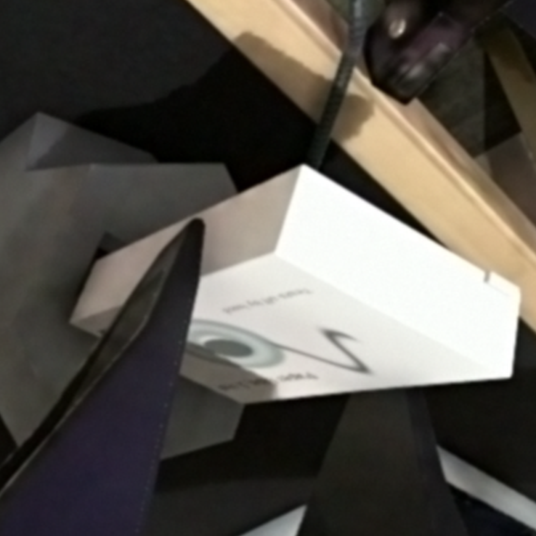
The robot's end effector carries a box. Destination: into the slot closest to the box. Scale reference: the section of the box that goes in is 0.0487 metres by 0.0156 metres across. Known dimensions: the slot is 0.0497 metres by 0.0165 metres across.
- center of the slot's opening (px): (165, 306)
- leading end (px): (170, 334)
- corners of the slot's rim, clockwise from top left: (105, 230), (244, 315), (222, 376), (74, 295)
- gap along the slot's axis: 7 mm
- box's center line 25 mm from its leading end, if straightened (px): (236, 343)
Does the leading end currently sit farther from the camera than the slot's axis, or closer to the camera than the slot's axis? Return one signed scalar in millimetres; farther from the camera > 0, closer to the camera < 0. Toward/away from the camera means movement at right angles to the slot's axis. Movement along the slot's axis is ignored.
-3
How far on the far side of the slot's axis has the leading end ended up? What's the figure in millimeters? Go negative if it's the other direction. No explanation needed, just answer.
-3
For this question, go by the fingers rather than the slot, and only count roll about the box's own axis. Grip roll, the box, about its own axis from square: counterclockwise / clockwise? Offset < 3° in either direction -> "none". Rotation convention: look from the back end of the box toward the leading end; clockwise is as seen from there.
none
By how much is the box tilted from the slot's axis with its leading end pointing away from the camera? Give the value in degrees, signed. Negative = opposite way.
10
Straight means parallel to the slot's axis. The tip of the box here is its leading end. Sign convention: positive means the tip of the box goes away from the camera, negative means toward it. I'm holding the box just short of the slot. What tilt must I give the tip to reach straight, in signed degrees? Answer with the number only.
-10
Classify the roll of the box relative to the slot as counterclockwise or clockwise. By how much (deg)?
1° clockwise
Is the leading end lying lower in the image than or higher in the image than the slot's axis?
lower
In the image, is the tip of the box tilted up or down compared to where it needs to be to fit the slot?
down
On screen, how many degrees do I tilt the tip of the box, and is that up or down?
10°, up
